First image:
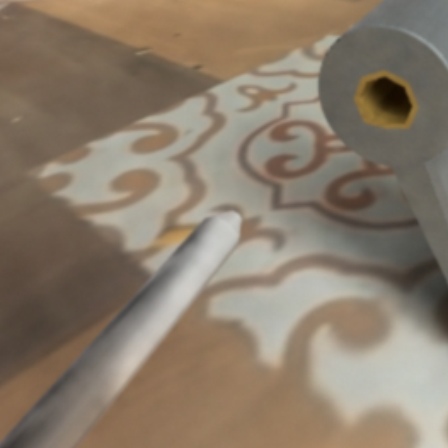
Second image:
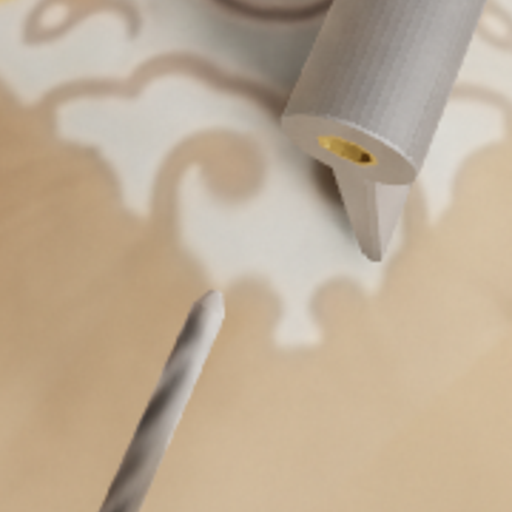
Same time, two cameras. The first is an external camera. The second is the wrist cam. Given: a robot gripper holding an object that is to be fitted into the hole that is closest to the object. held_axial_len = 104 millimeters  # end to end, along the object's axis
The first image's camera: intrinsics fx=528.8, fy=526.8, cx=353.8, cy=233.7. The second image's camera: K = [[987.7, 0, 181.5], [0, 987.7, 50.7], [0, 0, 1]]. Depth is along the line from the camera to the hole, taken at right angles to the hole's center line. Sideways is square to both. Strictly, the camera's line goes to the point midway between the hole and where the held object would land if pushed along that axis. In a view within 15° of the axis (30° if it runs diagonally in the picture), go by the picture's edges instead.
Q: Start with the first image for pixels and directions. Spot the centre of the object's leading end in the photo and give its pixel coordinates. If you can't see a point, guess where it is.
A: (234, 216)
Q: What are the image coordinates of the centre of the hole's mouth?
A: (385, 103)
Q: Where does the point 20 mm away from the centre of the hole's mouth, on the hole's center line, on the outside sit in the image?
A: (329, 172)
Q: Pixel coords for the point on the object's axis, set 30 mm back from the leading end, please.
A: (56, 426)
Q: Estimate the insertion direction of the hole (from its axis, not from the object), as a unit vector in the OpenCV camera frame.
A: [0.40, -0.61, 0.68]
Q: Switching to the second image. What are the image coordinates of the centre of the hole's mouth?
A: (347, 151)
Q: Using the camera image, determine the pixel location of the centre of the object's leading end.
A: (216, 291)
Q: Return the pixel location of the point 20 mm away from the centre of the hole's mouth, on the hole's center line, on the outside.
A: (299, 265)
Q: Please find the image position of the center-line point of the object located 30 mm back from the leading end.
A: (131, 483)
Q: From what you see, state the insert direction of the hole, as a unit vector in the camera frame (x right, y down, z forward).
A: [0.42, -0.84, 0.33]
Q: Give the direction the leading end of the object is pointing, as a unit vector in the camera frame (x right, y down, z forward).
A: [0.42, -0.86, 0.28]
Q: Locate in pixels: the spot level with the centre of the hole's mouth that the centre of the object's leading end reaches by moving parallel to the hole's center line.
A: (289, 129)
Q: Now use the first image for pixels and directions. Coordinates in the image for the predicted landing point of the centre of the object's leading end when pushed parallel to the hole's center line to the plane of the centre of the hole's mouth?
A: (331, 113)
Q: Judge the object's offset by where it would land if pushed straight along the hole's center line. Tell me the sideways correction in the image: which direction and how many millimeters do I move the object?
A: Right, 5 mm
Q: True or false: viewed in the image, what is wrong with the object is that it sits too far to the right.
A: False
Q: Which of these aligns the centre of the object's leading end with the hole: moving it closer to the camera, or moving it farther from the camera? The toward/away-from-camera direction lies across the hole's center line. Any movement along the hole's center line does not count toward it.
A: Closer
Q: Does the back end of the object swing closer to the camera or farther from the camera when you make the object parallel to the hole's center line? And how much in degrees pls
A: Closer, 2 degrees
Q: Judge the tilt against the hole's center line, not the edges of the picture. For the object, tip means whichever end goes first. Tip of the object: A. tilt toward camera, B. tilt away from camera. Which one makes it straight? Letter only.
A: B
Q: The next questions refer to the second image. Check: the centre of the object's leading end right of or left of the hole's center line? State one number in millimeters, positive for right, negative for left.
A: -10
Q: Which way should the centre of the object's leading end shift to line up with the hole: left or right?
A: Right
